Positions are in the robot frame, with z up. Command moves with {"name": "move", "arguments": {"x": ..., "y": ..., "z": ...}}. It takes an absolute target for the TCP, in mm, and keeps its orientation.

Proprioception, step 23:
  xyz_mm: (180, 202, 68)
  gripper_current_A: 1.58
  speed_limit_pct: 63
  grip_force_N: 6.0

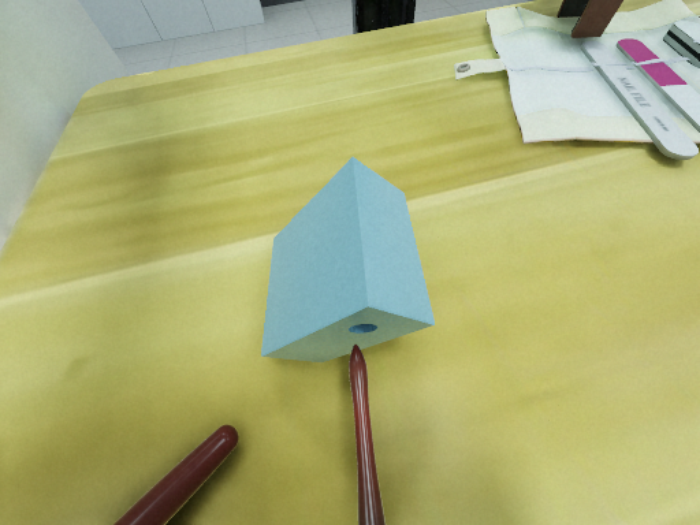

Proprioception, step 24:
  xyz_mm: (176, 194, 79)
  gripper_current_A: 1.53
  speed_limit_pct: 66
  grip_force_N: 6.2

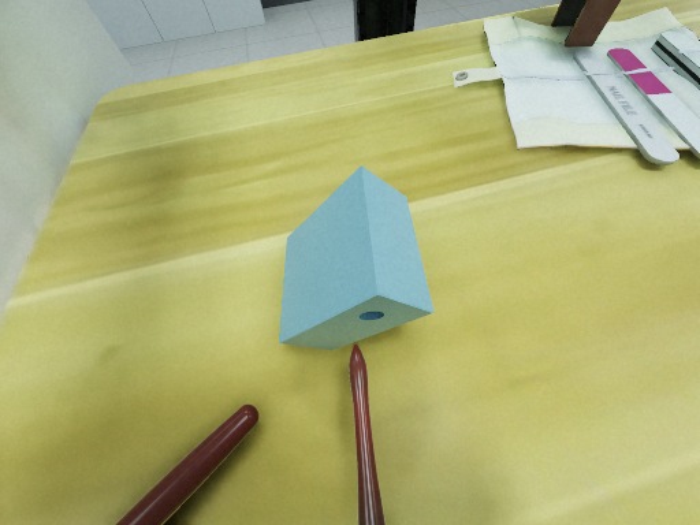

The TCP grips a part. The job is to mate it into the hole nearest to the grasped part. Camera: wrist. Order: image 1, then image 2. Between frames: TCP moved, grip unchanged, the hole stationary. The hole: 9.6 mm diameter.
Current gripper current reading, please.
1.53 A
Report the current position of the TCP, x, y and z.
(176, 194, 79)
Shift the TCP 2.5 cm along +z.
{"name": "move", "arguments": {"x": 176, "y": 194, "z": 104}}
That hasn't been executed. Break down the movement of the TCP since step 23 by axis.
(-4, -8, 11)
